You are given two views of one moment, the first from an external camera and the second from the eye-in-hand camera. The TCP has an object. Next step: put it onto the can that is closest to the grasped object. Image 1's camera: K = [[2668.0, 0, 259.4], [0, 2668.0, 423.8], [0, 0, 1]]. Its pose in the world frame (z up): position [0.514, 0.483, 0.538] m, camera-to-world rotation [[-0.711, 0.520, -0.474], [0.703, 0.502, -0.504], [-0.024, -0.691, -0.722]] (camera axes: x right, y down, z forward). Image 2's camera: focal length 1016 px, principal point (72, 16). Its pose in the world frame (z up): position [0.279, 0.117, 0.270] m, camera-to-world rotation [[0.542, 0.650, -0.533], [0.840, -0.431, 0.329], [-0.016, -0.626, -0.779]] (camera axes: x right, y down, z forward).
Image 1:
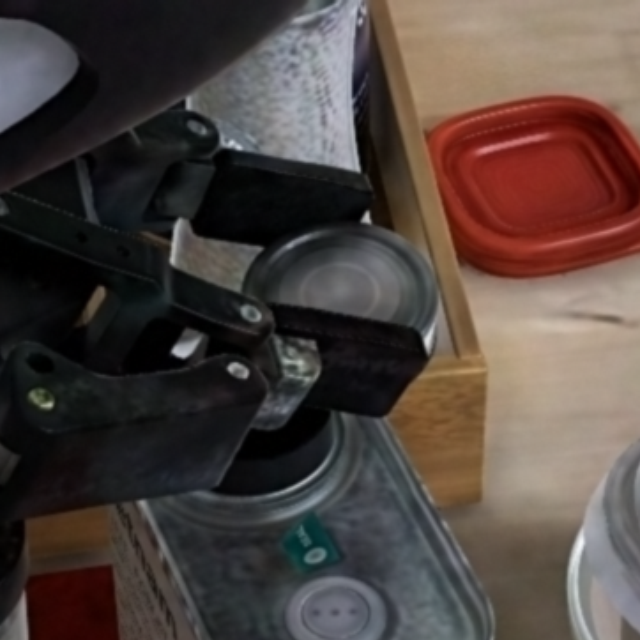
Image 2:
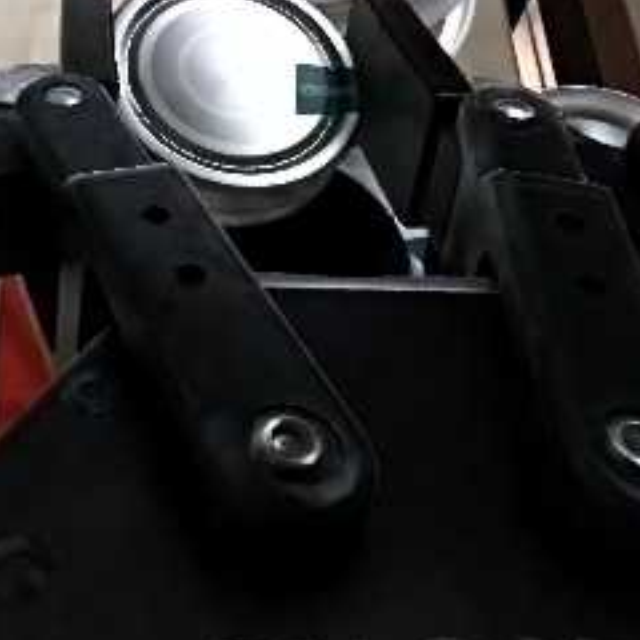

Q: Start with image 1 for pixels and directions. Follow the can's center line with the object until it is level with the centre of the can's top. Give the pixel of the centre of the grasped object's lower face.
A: (340, 349)
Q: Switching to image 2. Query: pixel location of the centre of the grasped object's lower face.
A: (215, 113)
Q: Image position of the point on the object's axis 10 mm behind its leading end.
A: (228, 80)
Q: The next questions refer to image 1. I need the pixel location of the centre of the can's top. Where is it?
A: (246, 399)
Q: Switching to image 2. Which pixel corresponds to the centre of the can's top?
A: (290, 257)
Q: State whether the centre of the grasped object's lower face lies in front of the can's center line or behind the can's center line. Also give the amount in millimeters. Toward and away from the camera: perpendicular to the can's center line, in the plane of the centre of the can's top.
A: behind, 19.2 mm
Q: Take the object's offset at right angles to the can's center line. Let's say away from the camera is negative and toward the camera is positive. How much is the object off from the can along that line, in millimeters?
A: -19.2 mm
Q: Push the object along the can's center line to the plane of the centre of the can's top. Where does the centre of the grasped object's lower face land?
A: (211, 132)
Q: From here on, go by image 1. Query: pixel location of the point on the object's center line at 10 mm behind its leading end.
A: (339, 301)
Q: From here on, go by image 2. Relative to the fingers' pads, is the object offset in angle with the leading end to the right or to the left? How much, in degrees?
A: left, 3 deg
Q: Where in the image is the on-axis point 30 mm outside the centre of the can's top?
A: (323, 160)
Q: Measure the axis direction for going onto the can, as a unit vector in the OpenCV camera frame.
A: [0.02, 0.63, 0.78]
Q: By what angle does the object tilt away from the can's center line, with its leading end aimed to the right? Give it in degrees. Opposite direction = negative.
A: -7
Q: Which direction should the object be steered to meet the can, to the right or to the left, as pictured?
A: It should be steered to the right.
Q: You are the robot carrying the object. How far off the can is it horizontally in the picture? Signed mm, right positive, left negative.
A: -17.2 mm
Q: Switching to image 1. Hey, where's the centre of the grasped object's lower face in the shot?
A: (340, 330)
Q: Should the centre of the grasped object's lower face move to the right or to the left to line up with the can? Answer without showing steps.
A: left
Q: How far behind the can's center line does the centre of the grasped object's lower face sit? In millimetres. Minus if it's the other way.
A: 14.9
